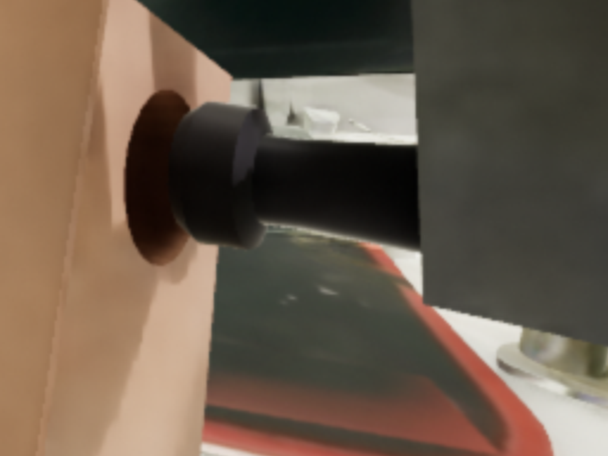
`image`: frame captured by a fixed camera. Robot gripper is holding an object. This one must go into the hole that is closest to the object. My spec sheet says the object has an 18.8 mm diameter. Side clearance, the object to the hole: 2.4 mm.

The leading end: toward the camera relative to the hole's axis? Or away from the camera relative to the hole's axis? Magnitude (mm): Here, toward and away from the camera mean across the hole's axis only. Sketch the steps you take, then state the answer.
Leading end at (192,169), hole at (167,175)
Gap along the axis ≈ 2.6 mm
Pushed straight in, it lands at (174,167)
Its miss has a component of 6.7 px away from the camera
Scale that way ≈ 3.18 px/mm
Offset = 6.7 / 3.18 = 2.1 mm
So: away, 2.1 mm
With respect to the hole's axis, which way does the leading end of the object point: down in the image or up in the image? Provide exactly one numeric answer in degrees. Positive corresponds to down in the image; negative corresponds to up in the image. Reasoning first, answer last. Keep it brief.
Leading end at (192,169)
20 mm back along its center line: (365,191)
If it were straight, that would be at (365,187)
The difference has a component of 3.9 px down in the image
At about 9.02 px/mm, that's 3.9 / 9.02 = 0.4 mm
Its tail end leans asin(0.4 / 20) = 1° that way, so its leading end points up in the image
So: -1
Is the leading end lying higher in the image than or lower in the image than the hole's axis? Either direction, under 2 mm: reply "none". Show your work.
Leading end at (192,169), hole at (167,175)
Gap along the axis ≈ 2.6 mm
Pushed straight in, it lands at (174,167)
Its miss has a component of 9.0 px up in the image
Scale that way ≈ 7.33 px/mm
Offset = 9.0 / 7.33 = 1.2 mm
So: none
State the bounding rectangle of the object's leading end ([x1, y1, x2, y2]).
[164, 104, 216, 236]
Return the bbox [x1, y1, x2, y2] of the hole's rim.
[123, 89, 202, 266]
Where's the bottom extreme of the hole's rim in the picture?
(162,266)
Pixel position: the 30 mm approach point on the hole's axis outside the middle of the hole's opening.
(448,208)
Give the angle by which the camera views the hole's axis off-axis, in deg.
65°
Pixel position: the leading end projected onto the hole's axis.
(185,177)
